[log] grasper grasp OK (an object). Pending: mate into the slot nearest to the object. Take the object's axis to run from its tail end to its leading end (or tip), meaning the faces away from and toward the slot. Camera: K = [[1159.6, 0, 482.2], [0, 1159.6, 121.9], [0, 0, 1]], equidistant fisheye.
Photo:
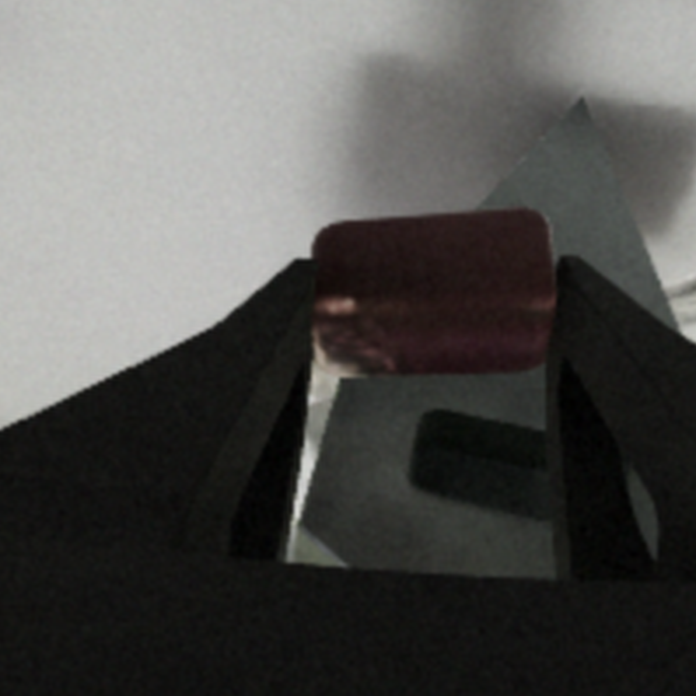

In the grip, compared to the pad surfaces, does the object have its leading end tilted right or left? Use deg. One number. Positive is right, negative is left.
8
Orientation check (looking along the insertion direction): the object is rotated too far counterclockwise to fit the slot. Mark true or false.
True
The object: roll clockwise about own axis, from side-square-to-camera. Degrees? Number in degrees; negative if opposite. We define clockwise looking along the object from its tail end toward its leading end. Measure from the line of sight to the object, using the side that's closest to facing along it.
6
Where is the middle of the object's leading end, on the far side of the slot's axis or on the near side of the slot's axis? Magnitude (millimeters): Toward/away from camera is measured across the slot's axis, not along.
4 mm to the far side
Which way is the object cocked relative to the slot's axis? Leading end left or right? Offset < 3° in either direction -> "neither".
right
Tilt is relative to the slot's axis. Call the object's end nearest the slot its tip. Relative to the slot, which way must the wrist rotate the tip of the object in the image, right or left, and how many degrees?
Left, 8 degrees
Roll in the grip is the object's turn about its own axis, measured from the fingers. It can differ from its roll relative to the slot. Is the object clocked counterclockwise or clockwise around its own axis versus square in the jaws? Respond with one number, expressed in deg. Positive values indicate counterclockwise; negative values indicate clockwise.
4
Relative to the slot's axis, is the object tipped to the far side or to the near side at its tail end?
near side
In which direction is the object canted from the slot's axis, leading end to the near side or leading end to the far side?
far side
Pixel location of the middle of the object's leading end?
[430, 335]
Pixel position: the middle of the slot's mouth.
[520, 470]
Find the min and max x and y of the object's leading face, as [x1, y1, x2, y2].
[321, 285, 544, 386]
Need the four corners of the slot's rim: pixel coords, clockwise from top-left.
[422, 402], [632, 448], [622, 538], [401, 491]
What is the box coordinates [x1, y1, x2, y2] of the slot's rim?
[401, 402, 632, 538]
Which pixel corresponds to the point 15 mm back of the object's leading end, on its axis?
[423, 284]
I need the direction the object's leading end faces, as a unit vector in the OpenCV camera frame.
[0.03, 0.60, 0.80]
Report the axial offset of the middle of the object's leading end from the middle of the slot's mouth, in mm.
22
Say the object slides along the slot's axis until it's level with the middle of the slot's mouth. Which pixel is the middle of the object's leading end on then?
[414, 414]
